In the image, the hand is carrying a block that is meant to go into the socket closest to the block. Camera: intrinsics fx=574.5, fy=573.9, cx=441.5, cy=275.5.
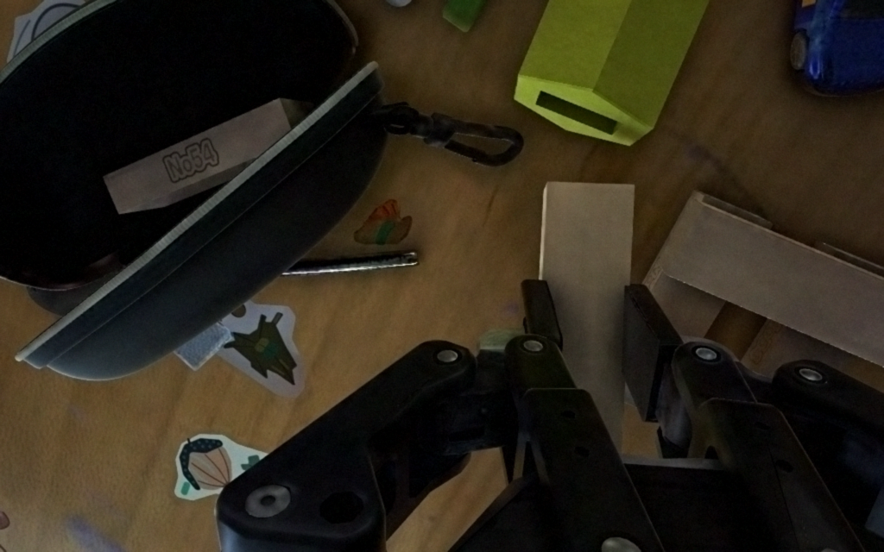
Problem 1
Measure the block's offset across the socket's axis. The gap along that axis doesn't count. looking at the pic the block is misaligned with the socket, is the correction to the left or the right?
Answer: to the left
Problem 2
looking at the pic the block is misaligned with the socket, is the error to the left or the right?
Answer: to the right
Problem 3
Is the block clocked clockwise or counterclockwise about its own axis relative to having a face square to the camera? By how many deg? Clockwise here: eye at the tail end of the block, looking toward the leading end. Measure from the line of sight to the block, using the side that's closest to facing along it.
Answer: 8° clockwise
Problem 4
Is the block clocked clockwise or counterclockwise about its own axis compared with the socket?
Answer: counterclockwise
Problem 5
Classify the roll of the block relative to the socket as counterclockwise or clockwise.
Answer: counterclockwise
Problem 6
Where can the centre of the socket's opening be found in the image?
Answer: (577, 113)
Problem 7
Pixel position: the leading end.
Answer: (587, 187)
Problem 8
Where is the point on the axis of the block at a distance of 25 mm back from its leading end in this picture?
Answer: (582, 272)
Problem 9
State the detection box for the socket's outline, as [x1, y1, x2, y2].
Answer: [535, 90, 623, 135]
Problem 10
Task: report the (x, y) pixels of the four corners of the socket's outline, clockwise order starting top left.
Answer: (540, 90), (623, 123), (611, 135), (535, 104)
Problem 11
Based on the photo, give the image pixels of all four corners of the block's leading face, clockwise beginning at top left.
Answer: (547, 180), (635, 184), (624, 193), (543, 190)
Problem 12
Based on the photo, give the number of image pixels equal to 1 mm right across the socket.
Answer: 3.4
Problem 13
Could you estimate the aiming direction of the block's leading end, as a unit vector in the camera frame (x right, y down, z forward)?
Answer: [0.06, -1.00, 0.03]
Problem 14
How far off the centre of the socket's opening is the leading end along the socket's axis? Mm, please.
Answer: 18.6 mm
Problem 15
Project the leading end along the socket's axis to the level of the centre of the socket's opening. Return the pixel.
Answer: (612, 127)
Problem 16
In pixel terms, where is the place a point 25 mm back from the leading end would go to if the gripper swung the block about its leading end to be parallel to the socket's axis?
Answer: (553, 265)
